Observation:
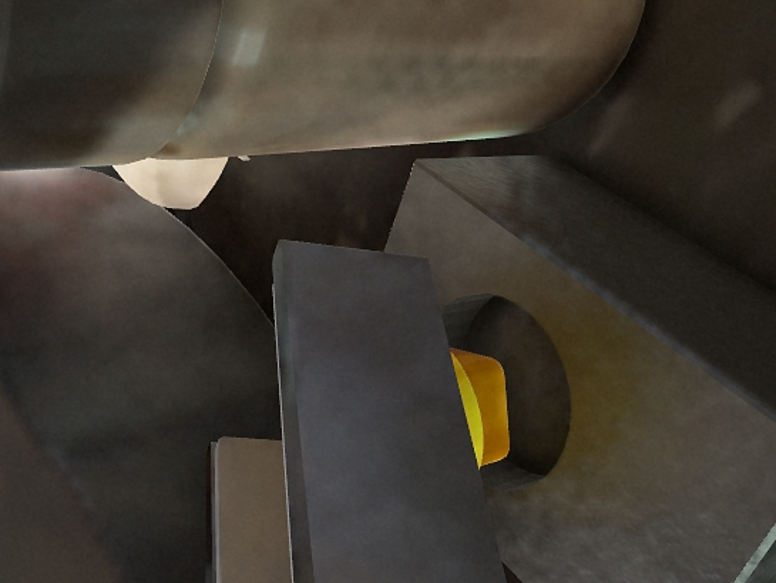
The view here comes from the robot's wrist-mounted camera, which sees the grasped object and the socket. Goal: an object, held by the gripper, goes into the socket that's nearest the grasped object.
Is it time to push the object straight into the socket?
Not yet. Swing the object's tail end 11 degrees toward the viewer, pivoting on its leading end. Then guide it straight in.
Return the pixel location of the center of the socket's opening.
(487, 392)
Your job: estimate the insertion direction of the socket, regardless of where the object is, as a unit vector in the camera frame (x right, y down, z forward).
[0.80, -0.12, 0.59]
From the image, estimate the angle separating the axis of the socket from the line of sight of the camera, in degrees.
43
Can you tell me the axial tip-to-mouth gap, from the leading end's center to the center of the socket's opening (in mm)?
2.5
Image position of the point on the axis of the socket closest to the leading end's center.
(476, 395)
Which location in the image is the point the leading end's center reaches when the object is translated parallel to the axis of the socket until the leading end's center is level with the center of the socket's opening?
(487, 397)
